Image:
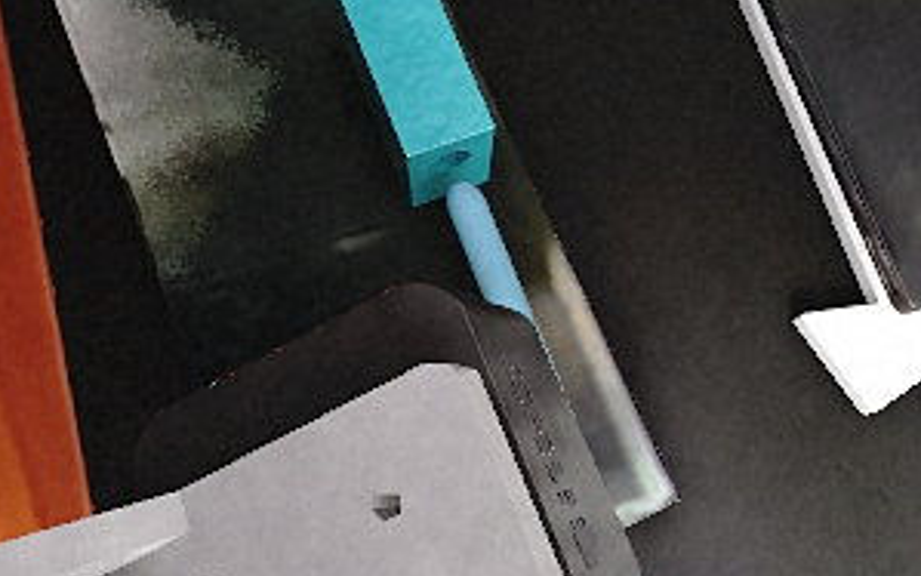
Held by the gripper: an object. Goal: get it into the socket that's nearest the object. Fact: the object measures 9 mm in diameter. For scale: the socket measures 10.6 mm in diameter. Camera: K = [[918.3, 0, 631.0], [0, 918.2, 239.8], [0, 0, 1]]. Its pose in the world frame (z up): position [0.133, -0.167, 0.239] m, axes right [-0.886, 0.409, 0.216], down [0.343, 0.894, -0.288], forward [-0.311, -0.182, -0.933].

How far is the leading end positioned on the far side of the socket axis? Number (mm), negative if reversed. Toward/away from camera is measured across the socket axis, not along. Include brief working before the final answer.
Leading end at (460, 189), socket at (449, 161)
Gap along the axis ≈ 6.6 mm
Pushed straight in, it lands at (449, 164)
Its miss has a component of 3.2 px away from the camera
Scale that way ≈ 1.4 px/mm
Offset = 3.2 / 1.4 = 2.3 mm
Answer: 2.3
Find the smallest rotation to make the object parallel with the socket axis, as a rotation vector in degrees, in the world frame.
[-7, 0, 2]
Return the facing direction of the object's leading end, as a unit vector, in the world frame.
[-0.03, -0.99, -0.13]
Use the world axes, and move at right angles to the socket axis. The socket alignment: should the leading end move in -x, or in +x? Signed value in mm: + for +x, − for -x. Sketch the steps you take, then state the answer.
Move right ≈ 0.2 mm, along [-0.99, 0.00, 0.17]
Move away from the camera ≈ -2.3 mm, along [-0.17, 0.00, -0.99]
x: 0.2 × -0.99 + -2.3 × -0.17 = 0.2 mm
Answer: 0.2
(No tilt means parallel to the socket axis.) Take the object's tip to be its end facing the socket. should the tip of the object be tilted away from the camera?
no
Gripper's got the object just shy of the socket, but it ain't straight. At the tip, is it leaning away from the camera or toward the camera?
Away
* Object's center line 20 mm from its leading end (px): (490, 262)
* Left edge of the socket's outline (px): (428, 170)
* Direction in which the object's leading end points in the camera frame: [-0.40, -0.86, 0.31]
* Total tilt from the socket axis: 7°
